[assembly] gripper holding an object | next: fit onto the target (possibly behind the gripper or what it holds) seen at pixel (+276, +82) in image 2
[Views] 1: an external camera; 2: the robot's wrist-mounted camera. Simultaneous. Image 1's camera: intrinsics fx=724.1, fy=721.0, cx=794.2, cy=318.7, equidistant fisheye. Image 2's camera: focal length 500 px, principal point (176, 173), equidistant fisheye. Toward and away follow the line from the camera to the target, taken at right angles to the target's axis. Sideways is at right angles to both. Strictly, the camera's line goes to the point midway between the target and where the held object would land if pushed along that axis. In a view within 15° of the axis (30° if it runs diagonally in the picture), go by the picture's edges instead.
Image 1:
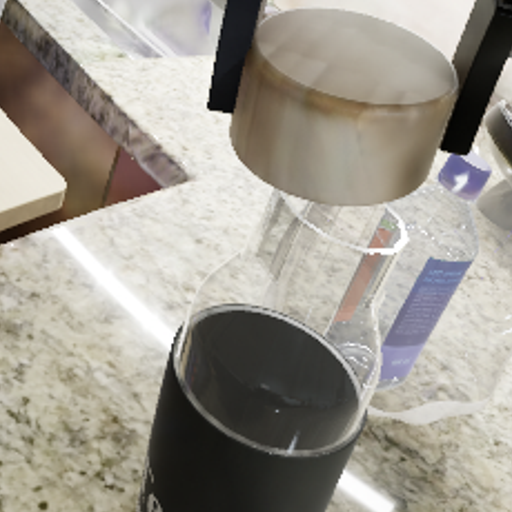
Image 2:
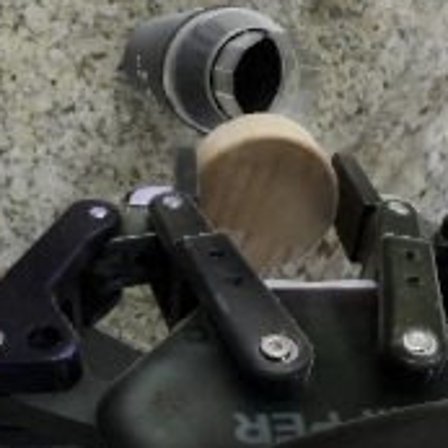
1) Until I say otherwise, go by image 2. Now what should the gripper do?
Tilt the object's tail end 12° toward the top of the picture and 10° away from the viewer, pivoting on its leading end. Shift the object 36.9 mm toward the top of the picture and 4.9 mm away from the viewer. Then push it straight on.
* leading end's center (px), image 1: (331, 142)
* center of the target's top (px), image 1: (344, 207)
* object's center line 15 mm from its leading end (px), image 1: (347, 84)
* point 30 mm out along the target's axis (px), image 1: (391, 118)
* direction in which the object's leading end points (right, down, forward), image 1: [-0.52, 0.72, 0.46]
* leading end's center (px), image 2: (257, 178)
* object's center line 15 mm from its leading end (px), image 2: (263, 196)
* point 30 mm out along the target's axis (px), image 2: (310, 90)
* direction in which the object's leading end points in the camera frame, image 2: [0.01, -0.39, 0.92]
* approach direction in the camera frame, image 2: [-0.22, -0.26, 0.94]
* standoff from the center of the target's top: 29.2 mm
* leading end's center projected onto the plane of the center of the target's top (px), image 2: (231, 159)
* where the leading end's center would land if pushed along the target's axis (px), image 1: (283, 246)

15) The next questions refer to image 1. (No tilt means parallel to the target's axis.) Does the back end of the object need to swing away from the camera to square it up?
Yes

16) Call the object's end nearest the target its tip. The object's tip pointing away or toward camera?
away

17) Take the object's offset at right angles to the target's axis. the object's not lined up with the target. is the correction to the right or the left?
to the right

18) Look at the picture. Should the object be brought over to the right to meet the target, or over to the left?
right
